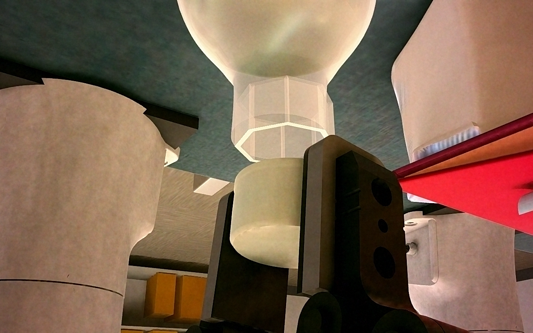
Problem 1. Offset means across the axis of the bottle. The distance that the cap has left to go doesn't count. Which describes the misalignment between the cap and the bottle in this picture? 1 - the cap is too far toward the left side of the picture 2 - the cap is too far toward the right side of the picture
2
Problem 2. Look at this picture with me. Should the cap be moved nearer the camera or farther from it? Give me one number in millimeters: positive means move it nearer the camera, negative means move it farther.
+6.8 mm
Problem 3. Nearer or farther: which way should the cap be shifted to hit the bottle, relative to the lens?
Nearer
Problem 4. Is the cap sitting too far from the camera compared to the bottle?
Yes
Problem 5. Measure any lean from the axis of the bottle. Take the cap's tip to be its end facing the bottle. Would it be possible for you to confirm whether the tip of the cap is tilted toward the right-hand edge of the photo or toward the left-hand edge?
It is tilted toward the right-hand edge.
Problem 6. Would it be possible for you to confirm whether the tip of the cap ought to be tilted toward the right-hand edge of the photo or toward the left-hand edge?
It ought to be tilted toward the left-hand edge.
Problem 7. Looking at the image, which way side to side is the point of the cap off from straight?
Right
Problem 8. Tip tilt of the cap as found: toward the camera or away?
As found, the tip is tilted 7° away from the camera.
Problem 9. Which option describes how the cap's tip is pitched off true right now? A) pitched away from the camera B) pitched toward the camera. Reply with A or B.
A
